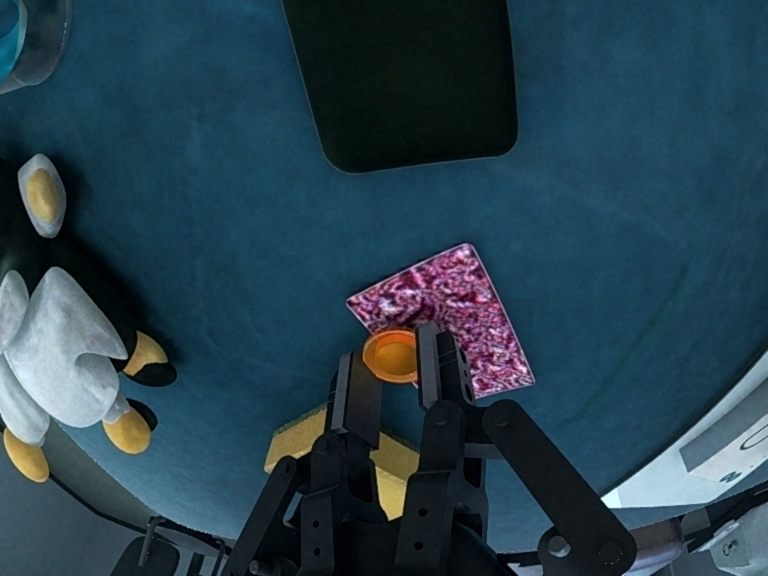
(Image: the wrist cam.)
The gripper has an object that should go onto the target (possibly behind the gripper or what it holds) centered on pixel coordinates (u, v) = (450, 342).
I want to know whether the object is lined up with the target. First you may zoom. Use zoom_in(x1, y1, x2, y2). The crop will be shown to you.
zoom_in(160, 90, 610, 540)
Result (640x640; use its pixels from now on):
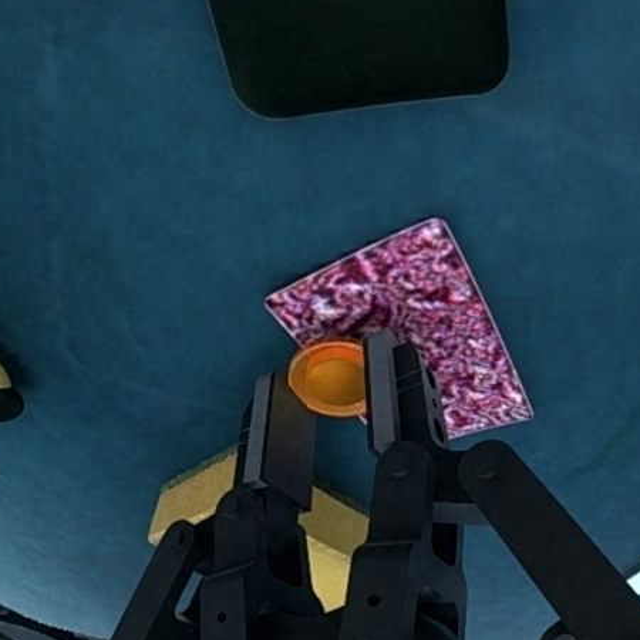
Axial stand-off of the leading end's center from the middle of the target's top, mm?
12 mm
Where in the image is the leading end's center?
(340, 371)
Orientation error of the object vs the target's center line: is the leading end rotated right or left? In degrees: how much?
left, 1°
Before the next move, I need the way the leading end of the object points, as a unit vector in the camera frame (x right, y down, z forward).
[0.08, -0.58, 0.81]
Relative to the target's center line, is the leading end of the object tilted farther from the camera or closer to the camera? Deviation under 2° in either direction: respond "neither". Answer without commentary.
neither
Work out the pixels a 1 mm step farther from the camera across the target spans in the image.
2.3
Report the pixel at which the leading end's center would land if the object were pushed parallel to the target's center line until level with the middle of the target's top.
(342, 344)
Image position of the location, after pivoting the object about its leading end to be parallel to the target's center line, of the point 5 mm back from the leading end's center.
(339, 383)
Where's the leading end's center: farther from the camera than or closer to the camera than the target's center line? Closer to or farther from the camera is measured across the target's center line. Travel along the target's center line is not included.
closer
